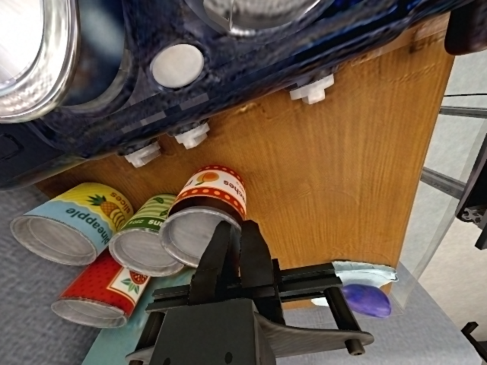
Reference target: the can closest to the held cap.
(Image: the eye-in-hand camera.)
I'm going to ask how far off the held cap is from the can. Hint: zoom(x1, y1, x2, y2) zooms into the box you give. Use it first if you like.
zoom(130, 170, 260, 300)
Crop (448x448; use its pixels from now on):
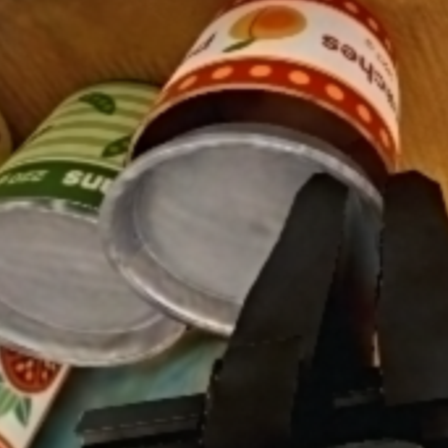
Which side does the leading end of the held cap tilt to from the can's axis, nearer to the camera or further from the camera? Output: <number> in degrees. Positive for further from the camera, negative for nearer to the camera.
0
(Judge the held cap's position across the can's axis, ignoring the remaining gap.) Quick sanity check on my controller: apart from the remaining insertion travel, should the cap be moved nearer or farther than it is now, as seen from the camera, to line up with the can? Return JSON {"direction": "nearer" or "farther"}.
{"direction": "nearer"}
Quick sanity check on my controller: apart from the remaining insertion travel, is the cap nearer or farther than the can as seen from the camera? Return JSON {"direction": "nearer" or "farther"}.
{"direction": "farther"}
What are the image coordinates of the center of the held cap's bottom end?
(261, 222)
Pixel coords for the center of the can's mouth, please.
(263, 194)
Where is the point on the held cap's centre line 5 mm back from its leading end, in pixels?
(256, 239)
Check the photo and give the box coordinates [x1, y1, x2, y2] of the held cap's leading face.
[131, 121, 388, 300]
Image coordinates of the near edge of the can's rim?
(293, 94)
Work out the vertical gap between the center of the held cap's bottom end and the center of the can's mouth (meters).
0.0048 m
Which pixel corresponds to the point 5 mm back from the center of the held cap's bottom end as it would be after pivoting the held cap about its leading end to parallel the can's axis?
(256, 239)
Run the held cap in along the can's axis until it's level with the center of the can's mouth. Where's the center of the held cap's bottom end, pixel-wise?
(266, 206)
